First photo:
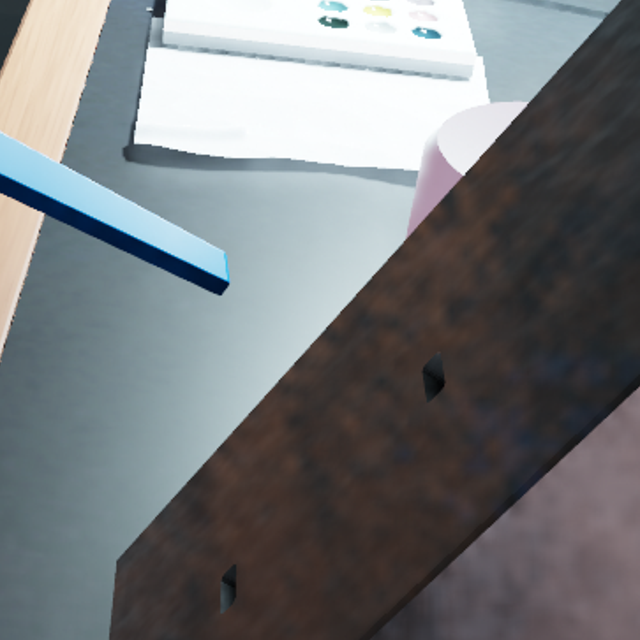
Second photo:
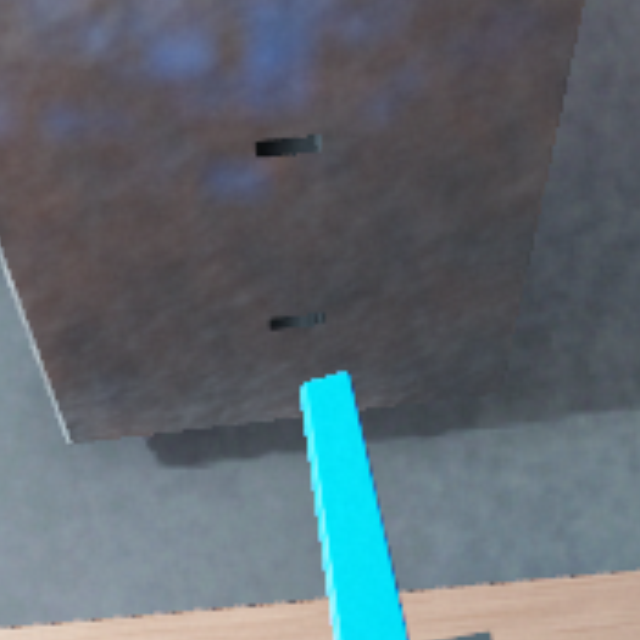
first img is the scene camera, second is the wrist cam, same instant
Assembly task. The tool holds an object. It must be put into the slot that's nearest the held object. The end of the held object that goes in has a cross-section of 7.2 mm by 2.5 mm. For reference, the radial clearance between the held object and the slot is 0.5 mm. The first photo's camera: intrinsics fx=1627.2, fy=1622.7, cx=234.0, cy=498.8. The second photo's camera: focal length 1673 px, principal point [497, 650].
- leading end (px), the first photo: [227, 276]
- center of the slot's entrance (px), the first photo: [433, 376]
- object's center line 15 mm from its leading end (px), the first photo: [118, 221]
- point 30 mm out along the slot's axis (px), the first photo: [243, 253]
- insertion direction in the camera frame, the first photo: [0.81, 0.47, 0.36]
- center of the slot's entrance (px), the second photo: [289, 146]
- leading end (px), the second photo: [324, 376]
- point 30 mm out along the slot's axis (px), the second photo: [324, 365]
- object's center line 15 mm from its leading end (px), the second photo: [345, 495]
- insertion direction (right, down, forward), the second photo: [-0.17, -0.94, 0.28]
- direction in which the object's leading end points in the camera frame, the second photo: [-0.19, -0.97, 0.18]
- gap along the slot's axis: 29.7 mm
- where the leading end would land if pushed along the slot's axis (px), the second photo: [290, 163]
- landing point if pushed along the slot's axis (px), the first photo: [414, 396]
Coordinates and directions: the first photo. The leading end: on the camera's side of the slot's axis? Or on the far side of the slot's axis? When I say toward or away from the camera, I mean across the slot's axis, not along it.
far side
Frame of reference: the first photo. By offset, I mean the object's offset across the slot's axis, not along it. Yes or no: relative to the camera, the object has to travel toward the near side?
Yes
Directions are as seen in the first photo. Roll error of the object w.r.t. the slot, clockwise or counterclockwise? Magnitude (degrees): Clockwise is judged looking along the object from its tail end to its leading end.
9° clockwise
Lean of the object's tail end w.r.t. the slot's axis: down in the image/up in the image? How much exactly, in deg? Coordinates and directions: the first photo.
6° down
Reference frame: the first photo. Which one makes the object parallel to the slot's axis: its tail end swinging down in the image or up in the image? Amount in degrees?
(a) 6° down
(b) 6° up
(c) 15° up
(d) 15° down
b
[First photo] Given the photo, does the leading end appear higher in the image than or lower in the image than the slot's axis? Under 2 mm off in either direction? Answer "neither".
lower
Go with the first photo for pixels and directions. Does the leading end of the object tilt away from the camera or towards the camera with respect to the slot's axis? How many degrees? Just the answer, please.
1° towards
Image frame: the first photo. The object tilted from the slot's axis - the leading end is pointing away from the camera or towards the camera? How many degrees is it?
1° towards
